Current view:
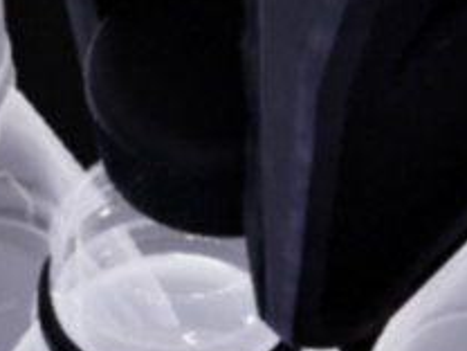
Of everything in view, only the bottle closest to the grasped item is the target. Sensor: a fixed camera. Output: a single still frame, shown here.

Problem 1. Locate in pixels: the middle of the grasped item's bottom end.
(242, 126)

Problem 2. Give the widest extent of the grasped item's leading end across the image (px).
290

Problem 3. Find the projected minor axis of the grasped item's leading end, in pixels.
208

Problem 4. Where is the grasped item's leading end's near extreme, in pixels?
(243, 239)

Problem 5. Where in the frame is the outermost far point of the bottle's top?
(182, 137)

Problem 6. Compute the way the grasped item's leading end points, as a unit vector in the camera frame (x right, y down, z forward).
[0.12, 0.73, 0.67]

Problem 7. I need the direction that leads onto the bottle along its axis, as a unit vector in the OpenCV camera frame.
[-0.02, 0.79, 0.61]

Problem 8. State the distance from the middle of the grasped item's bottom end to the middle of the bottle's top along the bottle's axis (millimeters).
9

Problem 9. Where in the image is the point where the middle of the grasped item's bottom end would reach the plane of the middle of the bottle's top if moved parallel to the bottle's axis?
(238, 192)

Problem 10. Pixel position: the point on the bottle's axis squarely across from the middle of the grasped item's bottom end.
(178, 148)

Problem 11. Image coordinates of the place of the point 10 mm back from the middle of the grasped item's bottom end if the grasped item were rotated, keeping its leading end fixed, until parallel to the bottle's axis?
(246, 50)

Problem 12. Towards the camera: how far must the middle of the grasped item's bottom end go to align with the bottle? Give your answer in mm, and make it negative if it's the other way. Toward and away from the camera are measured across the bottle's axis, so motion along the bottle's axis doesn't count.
4

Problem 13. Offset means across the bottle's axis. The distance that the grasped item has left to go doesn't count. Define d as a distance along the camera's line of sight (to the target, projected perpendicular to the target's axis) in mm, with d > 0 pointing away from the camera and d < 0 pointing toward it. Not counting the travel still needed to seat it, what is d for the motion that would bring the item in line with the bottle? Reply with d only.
-4

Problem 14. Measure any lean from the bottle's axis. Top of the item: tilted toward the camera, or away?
Toward

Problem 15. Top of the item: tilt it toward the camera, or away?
Away

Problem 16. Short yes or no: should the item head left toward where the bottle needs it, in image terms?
Yes

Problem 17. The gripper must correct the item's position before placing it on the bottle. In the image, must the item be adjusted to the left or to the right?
To the left

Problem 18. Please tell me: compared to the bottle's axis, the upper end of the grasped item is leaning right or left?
left
